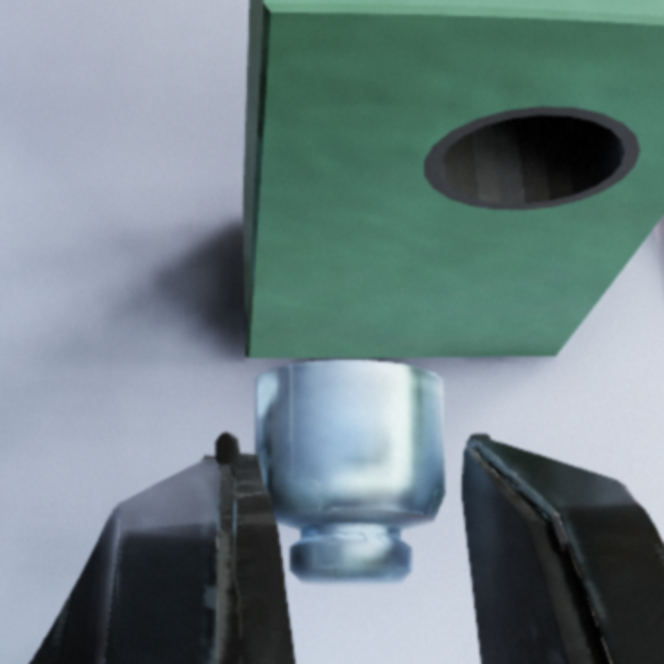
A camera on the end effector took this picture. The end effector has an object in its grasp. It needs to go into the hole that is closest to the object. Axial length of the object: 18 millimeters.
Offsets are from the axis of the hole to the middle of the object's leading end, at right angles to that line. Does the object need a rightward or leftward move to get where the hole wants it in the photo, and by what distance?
Rightward, 19.5 mm
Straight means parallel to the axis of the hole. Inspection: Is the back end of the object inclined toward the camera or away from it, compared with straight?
The back end is inclined 3.8° away from the camera.
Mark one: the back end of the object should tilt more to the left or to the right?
right
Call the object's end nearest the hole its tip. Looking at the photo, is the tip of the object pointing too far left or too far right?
It's pointing too far right.
